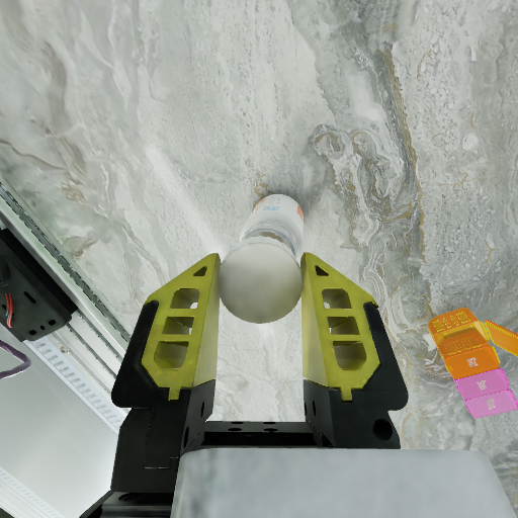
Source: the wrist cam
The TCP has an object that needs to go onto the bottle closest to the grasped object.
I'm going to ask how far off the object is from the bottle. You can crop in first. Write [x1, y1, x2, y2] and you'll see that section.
[180, 200, 330, 350]
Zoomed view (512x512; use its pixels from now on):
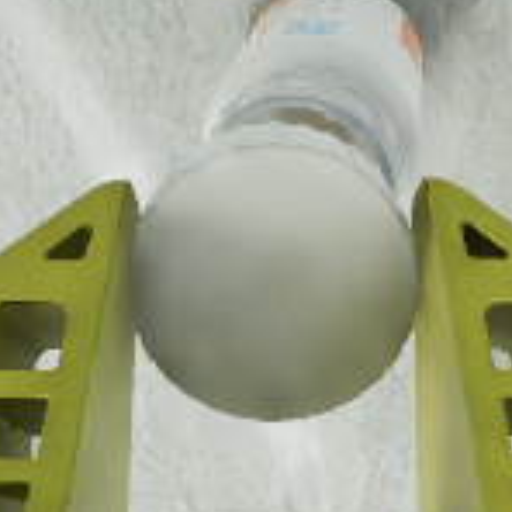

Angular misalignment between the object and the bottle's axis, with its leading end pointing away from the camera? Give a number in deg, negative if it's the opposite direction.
13.1

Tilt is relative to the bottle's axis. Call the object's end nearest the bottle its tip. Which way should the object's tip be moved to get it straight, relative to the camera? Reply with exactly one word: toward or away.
toward

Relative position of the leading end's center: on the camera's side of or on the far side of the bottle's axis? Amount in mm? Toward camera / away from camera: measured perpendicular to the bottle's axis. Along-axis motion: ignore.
1.9 mm to the camera's side

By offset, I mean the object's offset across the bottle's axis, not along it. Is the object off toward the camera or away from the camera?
toward the camera

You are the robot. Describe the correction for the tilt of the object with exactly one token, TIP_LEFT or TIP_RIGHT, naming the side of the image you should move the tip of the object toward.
TIP_RIGHT

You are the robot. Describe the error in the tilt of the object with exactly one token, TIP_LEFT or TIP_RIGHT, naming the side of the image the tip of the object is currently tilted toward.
TIP_LEFT
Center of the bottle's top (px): [295, 189]
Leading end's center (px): [273, 256]
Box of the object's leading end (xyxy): [138, 122, 409, 381]
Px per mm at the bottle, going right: 5.6
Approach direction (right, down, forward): [0.15, -0.42, 0.89]
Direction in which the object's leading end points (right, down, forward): [0.00, -0.24, 0.97]
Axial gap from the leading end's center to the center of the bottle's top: 28.7 mm
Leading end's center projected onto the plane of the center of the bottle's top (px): [297, 180]
